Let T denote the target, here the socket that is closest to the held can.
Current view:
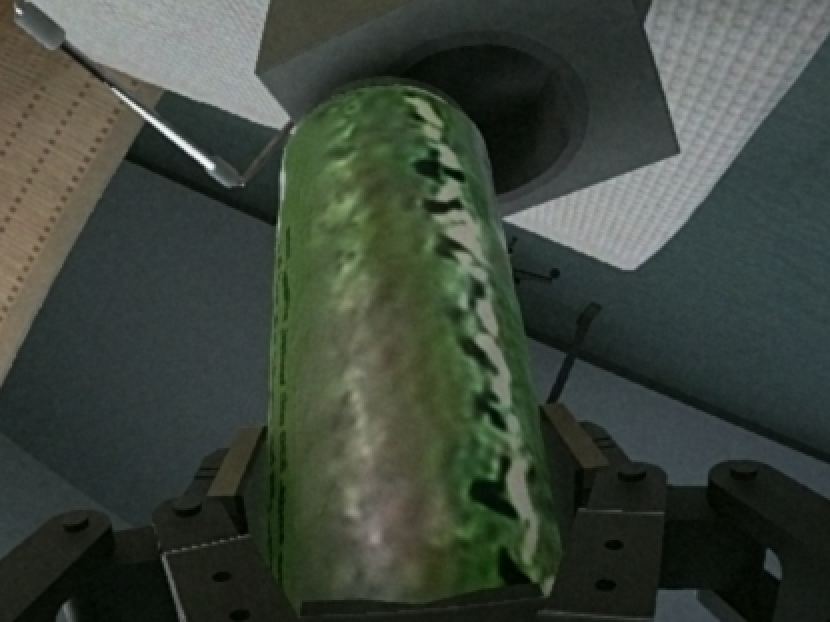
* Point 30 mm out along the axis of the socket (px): (487, 204)
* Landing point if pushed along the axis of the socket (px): (382, 140)
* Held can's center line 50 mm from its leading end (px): (393, 290)
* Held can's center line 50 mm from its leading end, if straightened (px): (387, 289)
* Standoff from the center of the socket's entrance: 4 mm
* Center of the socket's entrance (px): (475, 129)
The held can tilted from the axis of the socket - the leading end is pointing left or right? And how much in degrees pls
Left, 2°
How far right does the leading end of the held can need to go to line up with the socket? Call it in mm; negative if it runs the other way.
27
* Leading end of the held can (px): (383, 148)
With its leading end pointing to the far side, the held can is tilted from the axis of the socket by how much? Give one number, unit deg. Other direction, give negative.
-1
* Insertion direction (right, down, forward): [-0.03, -0.76, 0.65]
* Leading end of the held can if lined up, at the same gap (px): (476, 137)
